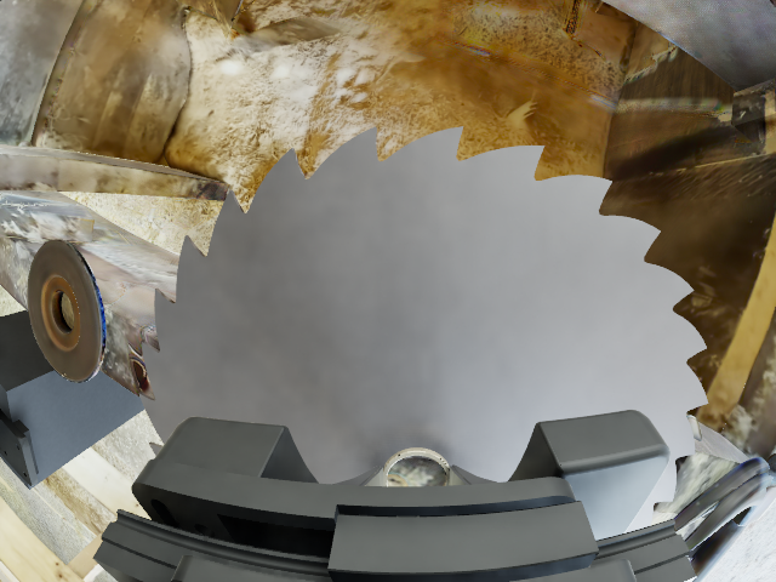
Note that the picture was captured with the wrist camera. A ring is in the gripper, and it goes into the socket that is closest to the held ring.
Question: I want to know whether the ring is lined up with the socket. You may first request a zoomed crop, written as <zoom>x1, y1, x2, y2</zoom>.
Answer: <zoom>330, 390, 480, 540</zoom>
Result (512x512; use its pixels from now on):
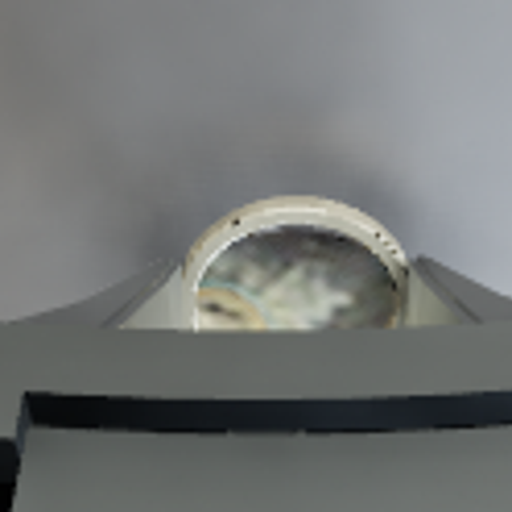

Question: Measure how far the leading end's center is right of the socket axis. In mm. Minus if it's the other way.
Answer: -0.5

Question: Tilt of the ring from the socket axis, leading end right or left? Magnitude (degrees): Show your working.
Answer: Leading end at (295, 295)
10 mm back along its center line: (294, 338)
If it were straight, that would be at (291, 344)
The difference has a component of 2.4 px right
At about 8.18 px/mm, that's 2.4 / 8.18 = 0.3 mm
Its tail end leans asin(0.3 / 10) = 2° that way, so its leading end points left
Answer: left, 2 deg

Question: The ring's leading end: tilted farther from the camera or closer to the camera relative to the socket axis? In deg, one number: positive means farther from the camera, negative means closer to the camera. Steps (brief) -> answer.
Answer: If it were straight, the ring would be seen about 38° from end-on
It's seen about 33° from end-on
Its tail end leans 38 - 33 = 5° closer to the camera, so its leading end points farther from the camera
Answer: 5

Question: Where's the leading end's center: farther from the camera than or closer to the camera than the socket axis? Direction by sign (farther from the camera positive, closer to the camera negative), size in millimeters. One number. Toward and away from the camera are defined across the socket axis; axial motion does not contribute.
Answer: -8.0

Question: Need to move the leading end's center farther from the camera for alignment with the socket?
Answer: yes

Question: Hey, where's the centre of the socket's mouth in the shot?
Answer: (297, 319)

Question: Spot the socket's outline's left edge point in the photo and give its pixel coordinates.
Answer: (184, 312)

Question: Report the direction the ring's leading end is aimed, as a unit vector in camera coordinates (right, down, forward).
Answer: [0.07, -0.07, 0.99]

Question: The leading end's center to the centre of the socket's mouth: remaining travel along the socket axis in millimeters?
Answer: 4.9 mm

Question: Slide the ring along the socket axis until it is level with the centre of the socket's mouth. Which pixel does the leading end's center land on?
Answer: (296, 273)

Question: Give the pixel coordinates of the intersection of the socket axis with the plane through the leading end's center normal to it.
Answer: (295, 341)
